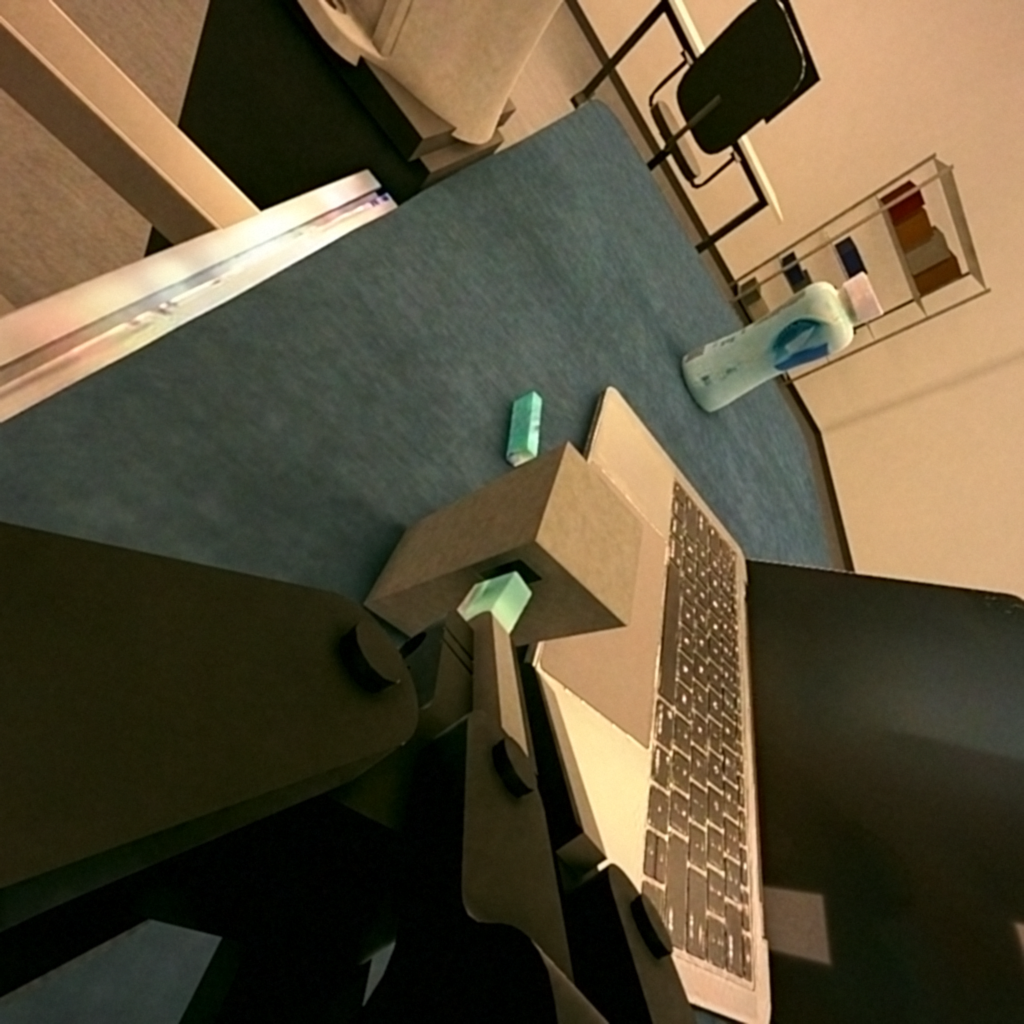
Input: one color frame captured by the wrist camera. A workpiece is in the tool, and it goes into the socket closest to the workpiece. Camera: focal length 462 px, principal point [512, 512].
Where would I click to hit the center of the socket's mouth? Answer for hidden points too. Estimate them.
[509, 576]

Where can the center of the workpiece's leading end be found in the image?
[503, 588]

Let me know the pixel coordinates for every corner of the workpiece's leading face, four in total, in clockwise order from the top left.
[474, 583], [516, 570], [532, 593], [490, 605]

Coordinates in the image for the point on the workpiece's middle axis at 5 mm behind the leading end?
[494, 601]

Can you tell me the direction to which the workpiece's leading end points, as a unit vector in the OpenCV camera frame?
[0.39, -0.50, 0.77]

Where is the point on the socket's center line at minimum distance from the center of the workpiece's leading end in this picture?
[503, 592]

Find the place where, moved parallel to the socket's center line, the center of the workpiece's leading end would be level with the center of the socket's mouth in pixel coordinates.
[508, 571]

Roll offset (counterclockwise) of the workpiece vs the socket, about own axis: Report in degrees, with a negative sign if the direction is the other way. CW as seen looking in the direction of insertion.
-3

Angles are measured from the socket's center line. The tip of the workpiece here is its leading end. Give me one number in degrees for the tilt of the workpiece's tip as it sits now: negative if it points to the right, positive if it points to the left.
-10°

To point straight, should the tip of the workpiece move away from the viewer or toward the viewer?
toward

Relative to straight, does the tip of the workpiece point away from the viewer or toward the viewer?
away

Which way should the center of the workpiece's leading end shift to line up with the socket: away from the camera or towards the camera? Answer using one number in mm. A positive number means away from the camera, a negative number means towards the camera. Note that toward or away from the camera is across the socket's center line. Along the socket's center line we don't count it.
1.9

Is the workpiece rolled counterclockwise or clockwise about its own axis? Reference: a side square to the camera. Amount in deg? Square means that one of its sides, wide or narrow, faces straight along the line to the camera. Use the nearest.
30° clockwise

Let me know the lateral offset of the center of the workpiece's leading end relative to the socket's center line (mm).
2.0
